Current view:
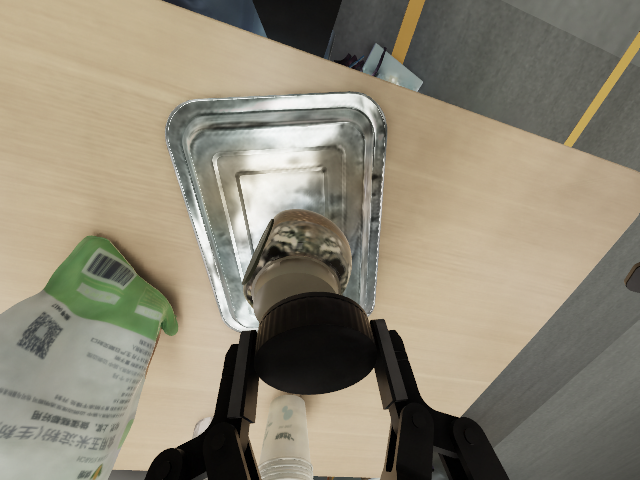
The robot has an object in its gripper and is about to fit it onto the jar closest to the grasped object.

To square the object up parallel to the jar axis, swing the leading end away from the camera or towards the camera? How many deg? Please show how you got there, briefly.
If it were straight, the object would be seen about 48° from end-on
It's seen about 54° from end-on
Its back end leans 54 - 48 = 6° away from the camera, so its leading end points towards the camera
Answer: 6 degrees away
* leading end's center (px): [314, 331]
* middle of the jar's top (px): [296, 308]
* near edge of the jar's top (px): [295, 272]
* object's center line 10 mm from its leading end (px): [315, 347]
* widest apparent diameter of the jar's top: 86 px
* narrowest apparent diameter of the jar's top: 66 px
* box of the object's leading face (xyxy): [258, 291, 368, 362]
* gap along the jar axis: 19.3 mm
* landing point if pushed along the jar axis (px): [313, 307]
